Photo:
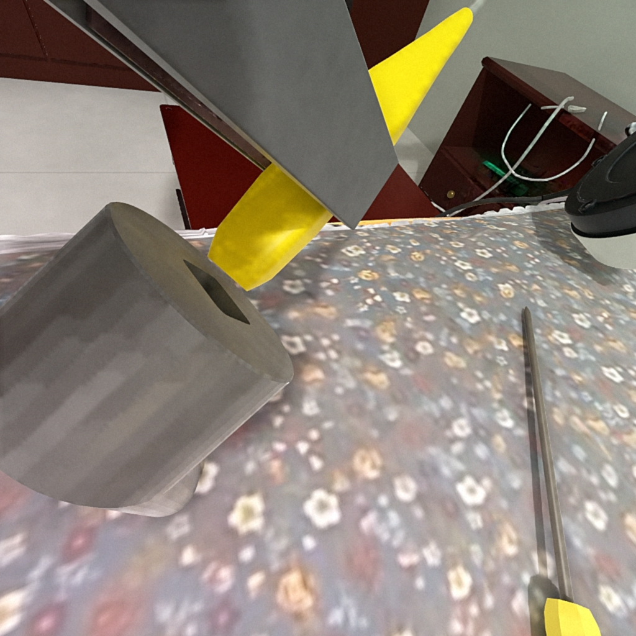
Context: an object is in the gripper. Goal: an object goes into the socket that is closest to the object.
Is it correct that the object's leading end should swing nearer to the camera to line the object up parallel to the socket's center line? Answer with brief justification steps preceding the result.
If it were straight, the object would be seen about 81° from end-on
It's seen about 90° from end-on
Its rear end leans 90 - 81 = 9° further from the camera, so its leading end points nearer to the camera
Final answer: No
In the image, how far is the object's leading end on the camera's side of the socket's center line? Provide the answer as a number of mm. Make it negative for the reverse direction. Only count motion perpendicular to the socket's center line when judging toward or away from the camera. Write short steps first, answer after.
Leading end at (227, 274), socket at (218, 293)
Gap along the axis ≈ 5.0 mm
Pushed straight in, it lands at (213, 287)
Its miss has a component of 0.7 px further from the camera
Scale that way ≈ 0.83 px/mm
Offset = 0.7 / 0.83 = 0.8 mm
Final answer: -0.8
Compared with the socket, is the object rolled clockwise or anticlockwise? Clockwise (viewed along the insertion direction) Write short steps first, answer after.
Across its leading end, its midline runs from (207, 256) to (247, 291)
Matched to the socket, that would run from (210, 259) to (245, 289)
So it's rolled about 16° anticlockwise
Final answer: Anticlockwise
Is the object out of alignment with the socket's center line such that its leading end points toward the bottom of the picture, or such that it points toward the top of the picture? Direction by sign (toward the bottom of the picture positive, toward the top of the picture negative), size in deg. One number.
4
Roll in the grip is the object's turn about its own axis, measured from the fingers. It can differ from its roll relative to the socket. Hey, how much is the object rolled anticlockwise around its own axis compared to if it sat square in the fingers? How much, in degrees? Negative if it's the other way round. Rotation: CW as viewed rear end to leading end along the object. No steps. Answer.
20
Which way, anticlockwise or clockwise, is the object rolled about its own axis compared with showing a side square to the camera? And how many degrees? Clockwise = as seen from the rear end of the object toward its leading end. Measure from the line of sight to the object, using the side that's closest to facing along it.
19° clockwise
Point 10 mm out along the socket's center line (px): (246, 267)
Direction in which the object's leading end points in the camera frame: [-0.66, 0.75, -0.09]
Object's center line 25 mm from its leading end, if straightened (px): (298, 208)
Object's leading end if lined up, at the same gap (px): (232, 280)
